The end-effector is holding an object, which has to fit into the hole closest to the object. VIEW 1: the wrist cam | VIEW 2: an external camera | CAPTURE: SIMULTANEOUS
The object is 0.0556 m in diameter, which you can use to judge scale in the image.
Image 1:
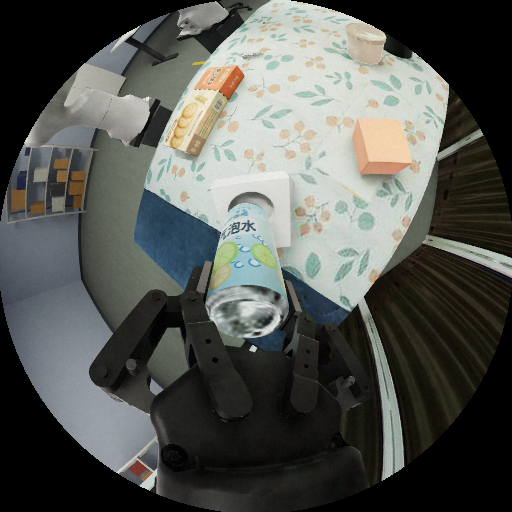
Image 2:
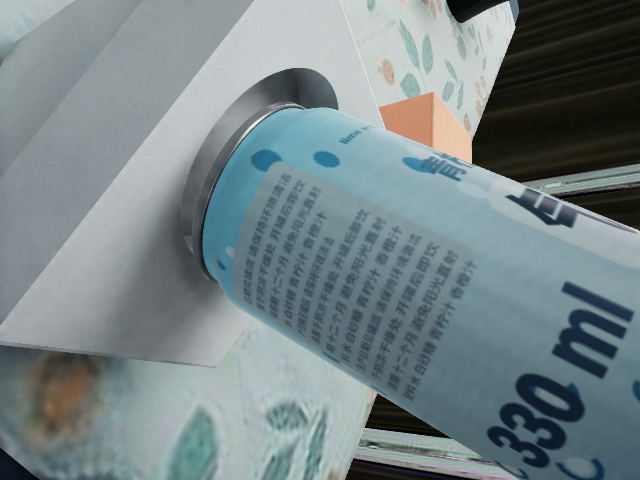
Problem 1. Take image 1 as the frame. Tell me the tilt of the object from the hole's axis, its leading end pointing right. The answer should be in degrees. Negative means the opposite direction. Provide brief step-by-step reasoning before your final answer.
Leading end at (246,220)
50 mm back along its center line: (246,241)
If it were straight, that would be at (246,246)
The difference has a component of 0.7 px right
At about 0.95 px/mm, that's 0.7 / 0.95 = 0.7 mm
Its rear end leans asin(0.7 / 50) = 1° that way, so its leading end points left
=> -1
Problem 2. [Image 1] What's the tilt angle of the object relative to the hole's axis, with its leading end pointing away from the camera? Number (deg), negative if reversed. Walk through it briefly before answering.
If it were straight, the object would be seen about 33° from end-on
It's seen about 25° from end-on
Its rear end leans 33 - 25 = 8° towards the camera, so its leading end points away from the camera
=> +8
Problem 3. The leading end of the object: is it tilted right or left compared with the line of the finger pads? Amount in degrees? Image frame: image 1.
0 degrees
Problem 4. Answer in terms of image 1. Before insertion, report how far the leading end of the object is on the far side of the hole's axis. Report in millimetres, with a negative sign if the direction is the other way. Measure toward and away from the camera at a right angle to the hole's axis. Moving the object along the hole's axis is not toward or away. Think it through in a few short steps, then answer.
Image 1: leading end at (246,220), hole at (251,213)
Image 2: leading end at (259,195), hole at (269,174)
Let g be the gap along the axis, d the offset away from image 1's camera, and s the offset to the right in image 1
s ≈ -5.3 mm
In image 1 it looks 9.8 mm out along the axis: 0.5 g + 0.86 d + 0.02 s = 9.8
In image 2 it looks 1.1 mm out along the axis: 0.84 g - 0.15 d + 0.51 s = 1.1
Solving: g = 6.0 mm, d = 8.1 mm
=> +8.1
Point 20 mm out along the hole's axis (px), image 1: (251,221)
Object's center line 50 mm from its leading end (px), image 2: (431,281)
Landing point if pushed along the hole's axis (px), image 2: (244,185)
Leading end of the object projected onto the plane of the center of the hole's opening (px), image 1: (247,218)
